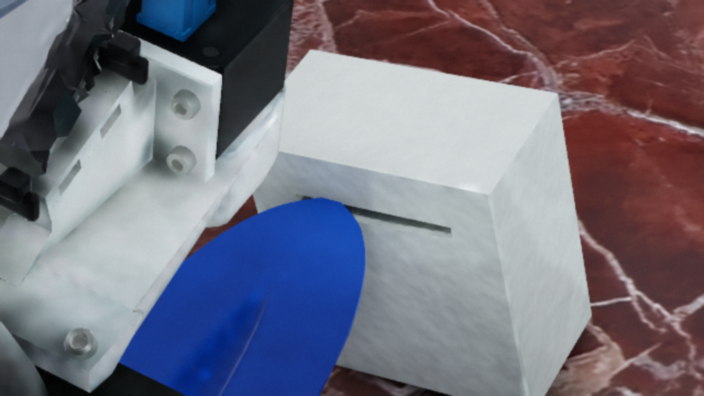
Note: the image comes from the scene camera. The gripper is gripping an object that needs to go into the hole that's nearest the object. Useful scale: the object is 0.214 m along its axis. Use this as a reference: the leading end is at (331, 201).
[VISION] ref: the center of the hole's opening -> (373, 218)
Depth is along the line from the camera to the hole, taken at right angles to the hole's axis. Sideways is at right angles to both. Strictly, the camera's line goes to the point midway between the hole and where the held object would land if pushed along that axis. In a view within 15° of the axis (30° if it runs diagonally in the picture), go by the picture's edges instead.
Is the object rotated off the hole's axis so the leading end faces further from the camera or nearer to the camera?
nearer
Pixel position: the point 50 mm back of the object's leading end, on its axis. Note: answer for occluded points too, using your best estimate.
(230, 340)
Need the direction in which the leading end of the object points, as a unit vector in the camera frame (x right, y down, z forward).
[0.49, -0.68, 0.55]
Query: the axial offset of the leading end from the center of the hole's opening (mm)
1.6 mm
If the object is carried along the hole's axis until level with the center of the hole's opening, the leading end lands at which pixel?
(334, 197)
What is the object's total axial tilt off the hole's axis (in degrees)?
4°
